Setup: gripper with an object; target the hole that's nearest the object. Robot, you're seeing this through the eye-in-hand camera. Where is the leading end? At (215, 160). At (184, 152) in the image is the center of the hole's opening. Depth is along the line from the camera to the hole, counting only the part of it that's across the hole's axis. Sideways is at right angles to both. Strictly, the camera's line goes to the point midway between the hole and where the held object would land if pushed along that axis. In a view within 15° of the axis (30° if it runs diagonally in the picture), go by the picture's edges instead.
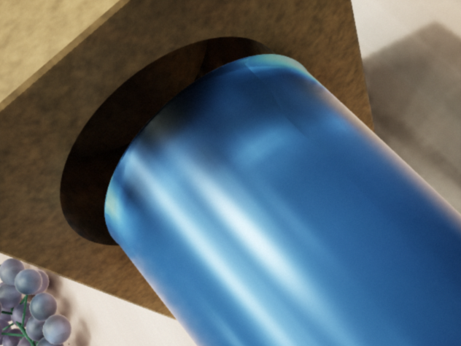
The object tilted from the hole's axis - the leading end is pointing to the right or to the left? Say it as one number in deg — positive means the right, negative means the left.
-1
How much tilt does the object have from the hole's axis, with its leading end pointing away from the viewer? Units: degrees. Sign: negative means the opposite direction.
-1
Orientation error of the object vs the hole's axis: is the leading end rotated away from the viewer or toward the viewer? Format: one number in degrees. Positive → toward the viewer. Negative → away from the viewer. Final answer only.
1
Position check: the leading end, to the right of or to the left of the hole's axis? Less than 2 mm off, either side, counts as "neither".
Right
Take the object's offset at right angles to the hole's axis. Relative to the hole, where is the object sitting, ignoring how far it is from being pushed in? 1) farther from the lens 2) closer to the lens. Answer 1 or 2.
1
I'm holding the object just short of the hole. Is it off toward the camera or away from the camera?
It's off away from the camera.
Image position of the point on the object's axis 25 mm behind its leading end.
(282, 233)
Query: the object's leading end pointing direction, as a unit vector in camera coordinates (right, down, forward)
[-0.60, -0.65, 0.47]
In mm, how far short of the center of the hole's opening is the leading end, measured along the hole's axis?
4 mm
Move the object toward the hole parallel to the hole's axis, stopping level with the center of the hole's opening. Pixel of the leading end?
(206, 150)
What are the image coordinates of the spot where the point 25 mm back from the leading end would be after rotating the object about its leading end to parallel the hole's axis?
(280, 234)
